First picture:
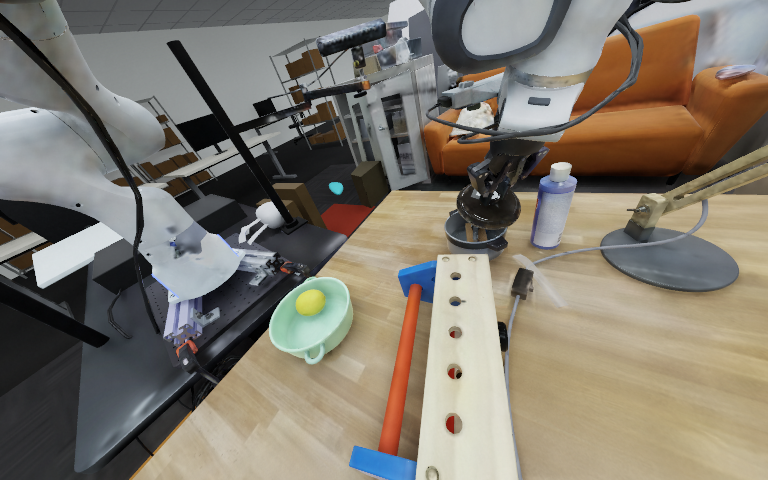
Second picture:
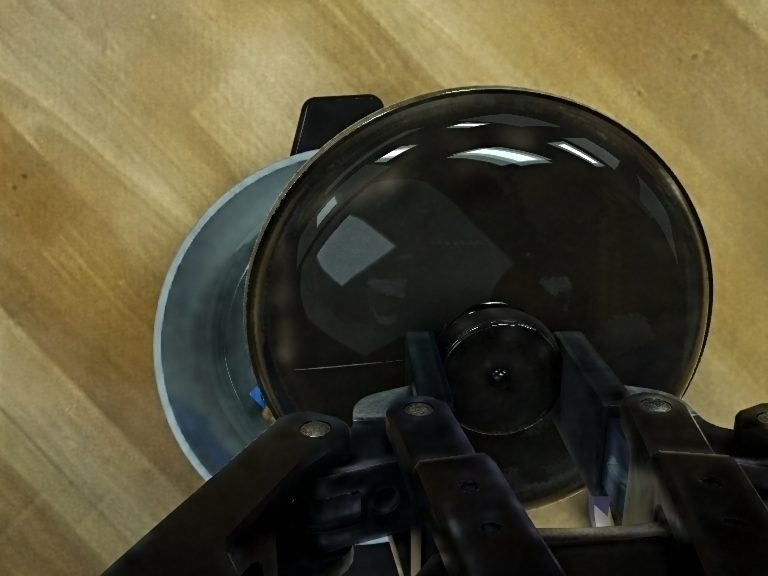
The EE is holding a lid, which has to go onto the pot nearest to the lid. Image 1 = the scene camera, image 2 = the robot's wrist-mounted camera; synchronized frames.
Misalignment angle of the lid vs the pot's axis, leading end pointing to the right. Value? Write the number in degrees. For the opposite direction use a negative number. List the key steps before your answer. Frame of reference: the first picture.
Leading end at x=487, y=204
10 mm back along its center line: x=488, y=201
If it were straight, that would be at x=487, y=200
The difference has a component of 1.4 px to the right
At about 0.54 px/mm, that's 1.4 / 0.54 = 2.6 mm
Its rear end leans asin(2.6 / 10) = 15° that way, so its leading end points to the left
Answer: -15
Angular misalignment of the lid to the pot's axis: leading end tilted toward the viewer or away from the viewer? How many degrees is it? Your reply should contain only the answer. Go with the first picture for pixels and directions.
Away, 19°
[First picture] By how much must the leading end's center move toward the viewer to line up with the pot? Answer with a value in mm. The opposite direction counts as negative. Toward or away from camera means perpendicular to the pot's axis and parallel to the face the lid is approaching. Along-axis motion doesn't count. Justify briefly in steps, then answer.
Leading end at x=487, y=204, pot at x=474, y=223
Gap along the axis ≈ 28.0 mm
Pushed straight on, it lands at x=487, y=216
Its miss has a component of 7.1 px away from the viewer
Scale that way ≈ 0.28 px/mm
Offset = 7.1 / 0.28 = 25.4 mm
Answer: 25.4
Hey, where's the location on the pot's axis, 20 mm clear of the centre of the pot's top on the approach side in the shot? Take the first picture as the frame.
x=474, y=215
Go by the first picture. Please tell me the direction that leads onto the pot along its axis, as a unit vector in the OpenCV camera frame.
[0.25, 0.76, 0.60]
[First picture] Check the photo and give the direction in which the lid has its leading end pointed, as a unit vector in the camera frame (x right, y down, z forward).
[0.10, 0.50, 0.86]
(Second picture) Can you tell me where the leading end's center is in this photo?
x=476, y=321
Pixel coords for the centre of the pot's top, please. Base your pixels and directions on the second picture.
x=353, y=344
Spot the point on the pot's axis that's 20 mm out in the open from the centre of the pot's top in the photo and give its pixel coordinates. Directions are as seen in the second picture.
x=350, y=347
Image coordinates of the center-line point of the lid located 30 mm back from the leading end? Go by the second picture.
x=496, y=375
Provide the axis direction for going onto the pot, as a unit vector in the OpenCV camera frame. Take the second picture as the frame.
[-0.01, 0.03, 1.00]
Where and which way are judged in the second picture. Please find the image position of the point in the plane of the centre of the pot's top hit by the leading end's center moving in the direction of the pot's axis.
x=464, y=320
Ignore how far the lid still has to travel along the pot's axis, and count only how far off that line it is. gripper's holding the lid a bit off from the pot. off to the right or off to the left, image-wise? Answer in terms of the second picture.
to the right
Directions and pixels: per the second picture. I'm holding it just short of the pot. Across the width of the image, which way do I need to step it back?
To the left.
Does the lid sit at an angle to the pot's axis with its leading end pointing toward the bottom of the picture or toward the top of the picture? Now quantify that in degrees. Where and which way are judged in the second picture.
Up, 23°
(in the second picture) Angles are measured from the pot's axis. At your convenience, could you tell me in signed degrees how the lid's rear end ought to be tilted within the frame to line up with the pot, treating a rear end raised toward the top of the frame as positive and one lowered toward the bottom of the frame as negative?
+23°
